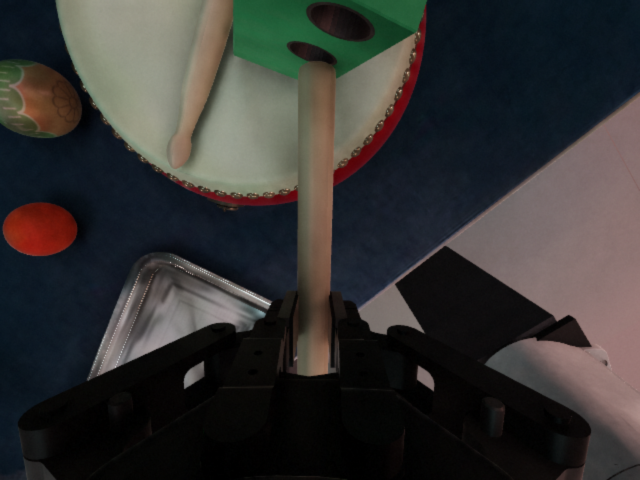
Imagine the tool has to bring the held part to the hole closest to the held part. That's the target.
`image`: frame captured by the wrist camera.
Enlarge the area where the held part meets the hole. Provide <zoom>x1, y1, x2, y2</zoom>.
<zoom>240, 40, 400, 200</zoom>
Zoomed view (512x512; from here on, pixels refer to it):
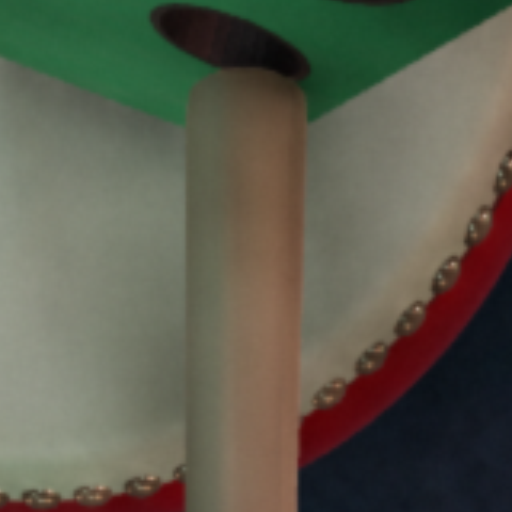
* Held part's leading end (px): [247, 80]
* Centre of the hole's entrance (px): [230, 45]
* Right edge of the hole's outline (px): [300, 70]
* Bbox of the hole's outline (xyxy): [159, 9, 300, 78]
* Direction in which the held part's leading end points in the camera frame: [0.02, -0.98, -0.21]
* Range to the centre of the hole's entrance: 14.8 cm
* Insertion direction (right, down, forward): [0.27, -0.93, -0.24]

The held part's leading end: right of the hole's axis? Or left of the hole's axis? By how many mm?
3.2 mm right

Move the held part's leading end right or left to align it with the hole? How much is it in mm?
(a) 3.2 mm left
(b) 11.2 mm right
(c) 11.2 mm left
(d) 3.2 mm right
a

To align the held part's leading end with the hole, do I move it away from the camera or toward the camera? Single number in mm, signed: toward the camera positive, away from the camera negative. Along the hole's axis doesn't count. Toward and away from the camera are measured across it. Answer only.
+3.1

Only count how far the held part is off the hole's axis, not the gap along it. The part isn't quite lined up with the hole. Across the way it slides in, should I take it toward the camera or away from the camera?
toward

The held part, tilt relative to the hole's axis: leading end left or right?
Left

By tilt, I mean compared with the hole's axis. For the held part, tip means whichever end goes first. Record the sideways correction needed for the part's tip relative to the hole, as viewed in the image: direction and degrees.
Right, 15°

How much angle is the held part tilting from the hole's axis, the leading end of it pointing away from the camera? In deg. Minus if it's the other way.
+3
